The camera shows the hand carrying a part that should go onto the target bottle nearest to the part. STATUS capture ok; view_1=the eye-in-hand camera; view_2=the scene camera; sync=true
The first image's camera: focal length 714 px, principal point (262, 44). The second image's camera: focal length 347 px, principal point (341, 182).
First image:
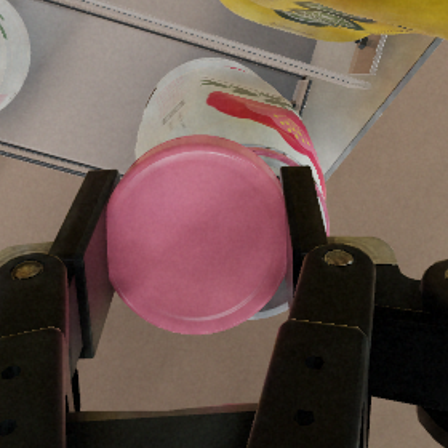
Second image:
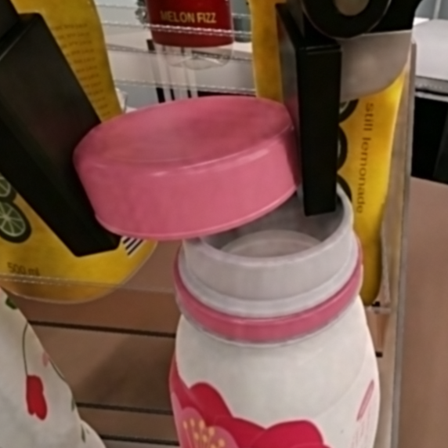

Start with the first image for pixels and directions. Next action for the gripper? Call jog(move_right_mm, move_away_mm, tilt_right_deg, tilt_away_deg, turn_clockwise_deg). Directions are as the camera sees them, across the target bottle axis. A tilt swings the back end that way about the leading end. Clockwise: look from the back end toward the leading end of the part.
jog(10.6, 9.1, 5, 3, 0)
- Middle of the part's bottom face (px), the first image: (199, 225)
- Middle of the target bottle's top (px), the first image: (253, 246)
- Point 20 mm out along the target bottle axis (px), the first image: (264, 277)
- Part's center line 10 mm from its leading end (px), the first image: (197, 238)
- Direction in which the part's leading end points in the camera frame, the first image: [-0.03, -0.01, 1.00]
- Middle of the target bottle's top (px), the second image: (270, 205)
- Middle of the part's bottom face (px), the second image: (206, 178)
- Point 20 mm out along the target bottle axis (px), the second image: (266, 112)
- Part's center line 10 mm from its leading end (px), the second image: (195, 133)
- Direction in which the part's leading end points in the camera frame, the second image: [0.03, 0.87, 0.50]
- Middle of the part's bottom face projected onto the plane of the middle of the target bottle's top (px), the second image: (209, 194)
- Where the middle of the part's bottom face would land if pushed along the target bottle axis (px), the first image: (199, 220)
